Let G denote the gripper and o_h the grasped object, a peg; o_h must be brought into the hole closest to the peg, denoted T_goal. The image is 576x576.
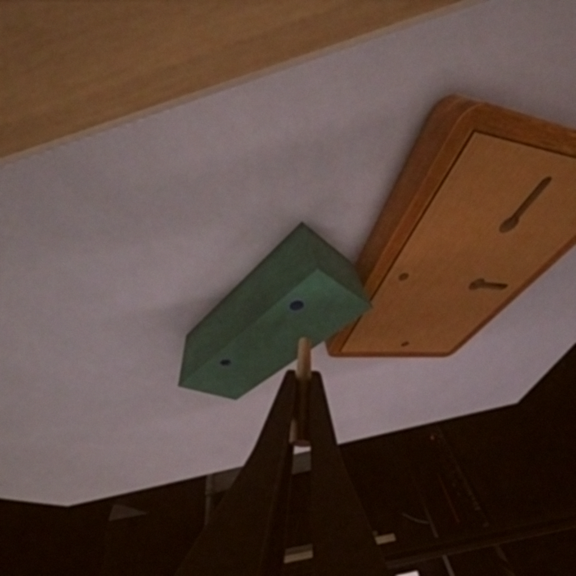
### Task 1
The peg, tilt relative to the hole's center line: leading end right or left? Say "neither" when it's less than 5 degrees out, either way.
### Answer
Right
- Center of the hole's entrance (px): [296, 305]
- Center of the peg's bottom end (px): [304, 340]
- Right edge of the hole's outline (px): [304, 304]
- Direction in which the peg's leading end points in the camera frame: [0.08, -0.71, 0.70]
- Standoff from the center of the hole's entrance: 21 mm
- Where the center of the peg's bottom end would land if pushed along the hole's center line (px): [297, 305]
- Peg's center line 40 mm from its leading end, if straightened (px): [327, 439]
